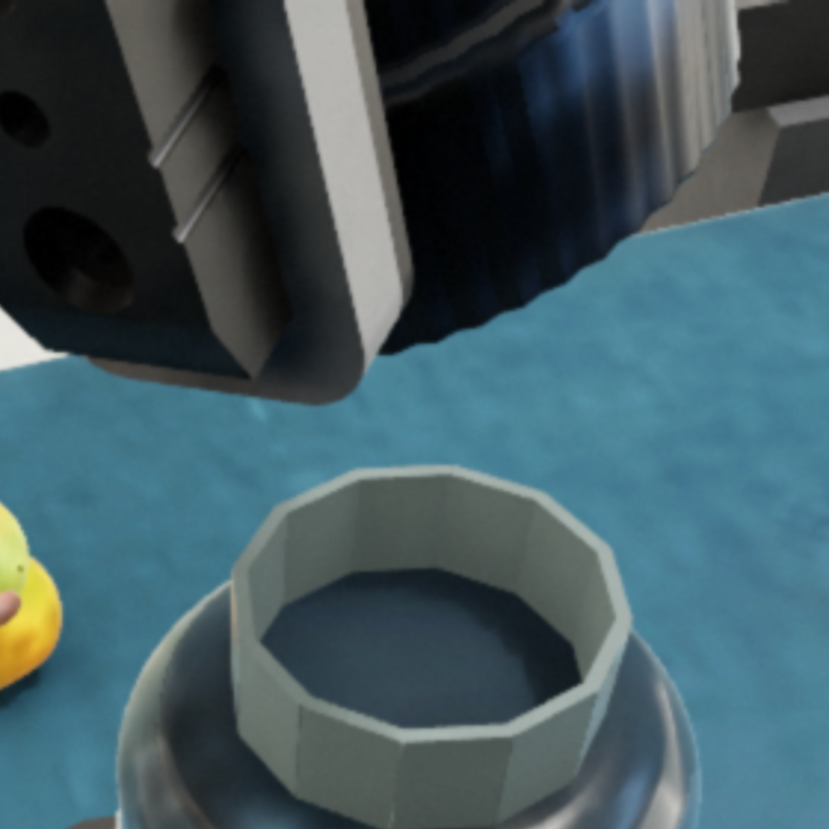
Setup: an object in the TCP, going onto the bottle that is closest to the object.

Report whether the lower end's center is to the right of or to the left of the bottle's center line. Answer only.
Left
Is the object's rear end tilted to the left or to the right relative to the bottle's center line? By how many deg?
20° left
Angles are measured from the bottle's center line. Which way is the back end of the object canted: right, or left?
It's canted left.
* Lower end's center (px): (418, 157)
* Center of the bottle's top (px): (429, 591)
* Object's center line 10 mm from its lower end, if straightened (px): (434, 2)
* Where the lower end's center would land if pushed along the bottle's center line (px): (371, 601)
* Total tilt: 21°
